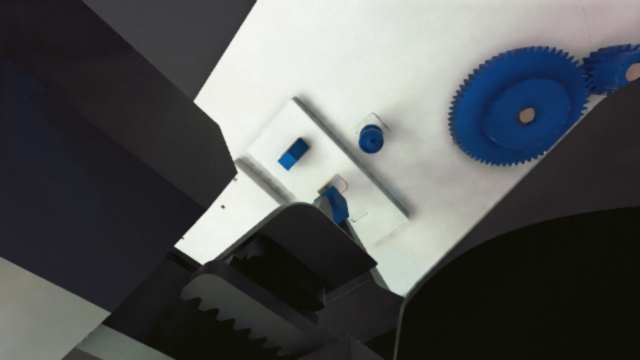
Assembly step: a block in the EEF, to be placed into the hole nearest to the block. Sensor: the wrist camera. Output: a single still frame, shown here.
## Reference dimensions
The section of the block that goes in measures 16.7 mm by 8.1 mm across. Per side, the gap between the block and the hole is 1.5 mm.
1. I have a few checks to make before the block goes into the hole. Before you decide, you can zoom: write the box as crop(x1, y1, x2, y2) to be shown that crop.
crop(270, 130, 370, 230)
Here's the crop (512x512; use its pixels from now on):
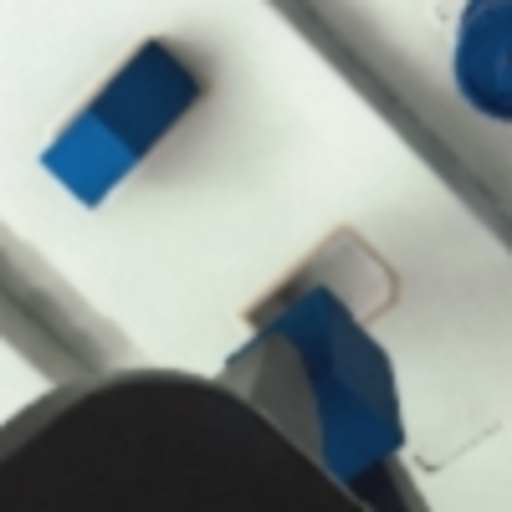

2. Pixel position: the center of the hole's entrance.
[322, 304]

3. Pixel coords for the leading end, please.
[293, 341]

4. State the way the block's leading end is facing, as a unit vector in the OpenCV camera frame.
[0.02, -0.45, 0.89]

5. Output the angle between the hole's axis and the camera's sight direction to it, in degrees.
28°

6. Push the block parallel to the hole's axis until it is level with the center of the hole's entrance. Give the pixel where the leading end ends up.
[308, 292]

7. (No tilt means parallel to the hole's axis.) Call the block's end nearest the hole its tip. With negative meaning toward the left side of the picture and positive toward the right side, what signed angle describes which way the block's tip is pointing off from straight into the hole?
-9°

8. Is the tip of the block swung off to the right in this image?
No.

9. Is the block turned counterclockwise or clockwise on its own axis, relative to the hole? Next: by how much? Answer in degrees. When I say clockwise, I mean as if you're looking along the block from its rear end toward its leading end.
clockwise, 3°

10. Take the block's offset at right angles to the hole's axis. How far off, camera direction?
1.2 mm too close to the camera.

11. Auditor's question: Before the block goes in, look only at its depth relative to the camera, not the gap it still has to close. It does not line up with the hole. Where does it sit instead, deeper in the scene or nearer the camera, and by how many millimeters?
Nearer the camera, 1.2 mm
